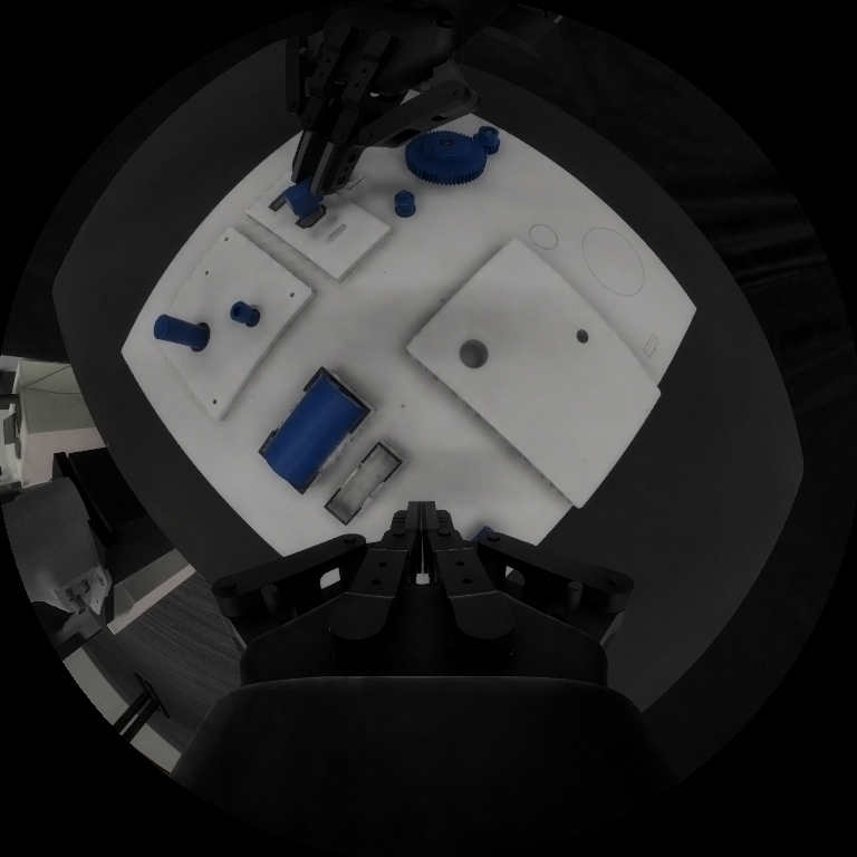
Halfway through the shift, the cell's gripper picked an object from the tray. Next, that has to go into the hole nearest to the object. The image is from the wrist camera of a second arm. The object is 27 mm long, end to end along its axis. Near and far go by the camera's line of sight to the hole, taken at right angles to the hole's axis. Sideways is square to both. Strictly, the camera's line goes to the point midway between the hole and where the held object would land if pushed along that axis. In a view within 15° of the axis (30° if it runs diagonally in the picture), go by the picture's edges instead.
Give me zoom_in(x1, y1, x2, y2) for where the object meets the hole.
zoom_in(240, 160, 360, 280)
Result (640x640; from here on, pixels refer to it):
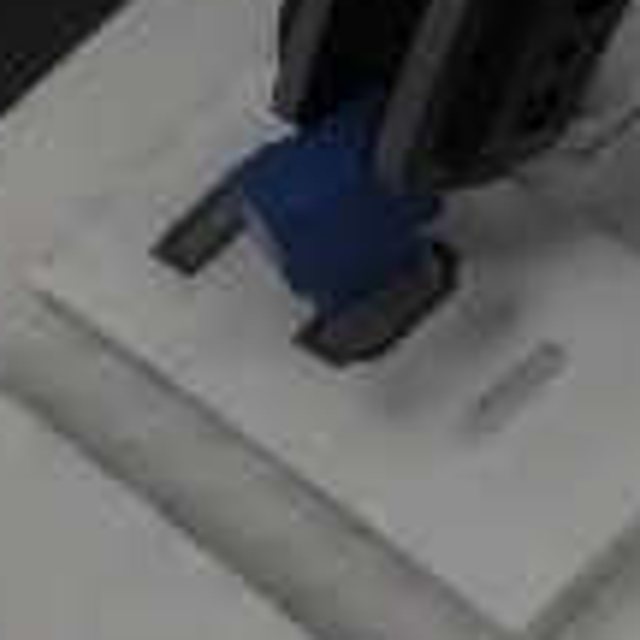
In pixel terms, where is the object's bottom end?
[368, 272]
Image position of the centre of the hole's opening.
[384, 301]
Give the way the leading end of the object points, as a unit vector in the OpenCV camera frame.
[-0.14, -0.09, 0.99]
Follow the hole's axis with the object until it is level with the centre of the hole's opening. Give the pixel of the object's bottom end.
[384, 299]
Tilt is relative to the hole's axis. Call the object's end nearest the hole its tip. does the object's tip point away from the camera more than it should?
yes
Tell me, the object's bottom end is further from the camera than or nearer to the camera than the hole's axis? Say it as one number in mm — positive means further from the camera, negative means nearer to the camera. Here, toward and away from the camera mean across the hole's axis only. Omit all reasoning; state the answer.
+0.4
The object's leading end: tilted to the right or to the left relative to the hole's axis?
left
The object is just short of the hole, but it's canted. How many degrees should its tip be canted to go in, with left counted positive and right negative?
-5°
